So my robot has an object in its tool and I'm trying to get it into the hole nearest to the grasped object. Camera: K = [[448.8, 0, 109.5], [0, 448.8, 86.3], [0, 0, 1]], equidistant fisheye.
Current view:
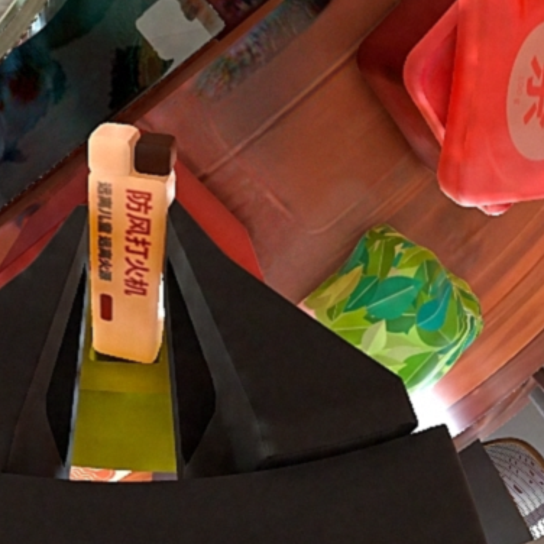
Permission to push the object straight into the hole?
Not yet. Tilt the object's rear end 5° to the far side, pivoting on its leading end. Twist it 12° counterclockwise, as seen from its rear end. Shift the object 2.8 mm to the far side. Then guide it straight in.
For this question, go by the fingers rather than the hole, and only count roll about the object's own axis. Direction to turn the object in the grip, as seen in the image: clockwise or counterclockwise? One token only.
counterclockwise
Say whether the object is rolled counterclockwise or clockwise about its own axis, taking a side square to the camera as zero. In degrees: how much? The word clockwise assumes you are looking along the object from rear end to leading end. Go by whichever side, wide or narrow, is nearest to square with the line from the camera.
Clockwise, 15°
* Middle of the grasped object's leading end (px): [127, 349]
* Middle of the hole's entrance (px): [126, 349]
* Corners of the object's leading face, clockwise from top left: [103, 332], [160, 344], [152, 366], [92, 352]
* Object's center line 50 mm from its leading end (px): [131, 215]
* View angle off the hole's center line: 46°
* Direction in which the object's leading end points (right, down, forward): [0.00, 0.96, 0.27]
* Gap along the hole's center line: 2.7 mm
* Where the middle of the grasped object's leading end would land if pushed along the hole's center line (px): [127, 355]
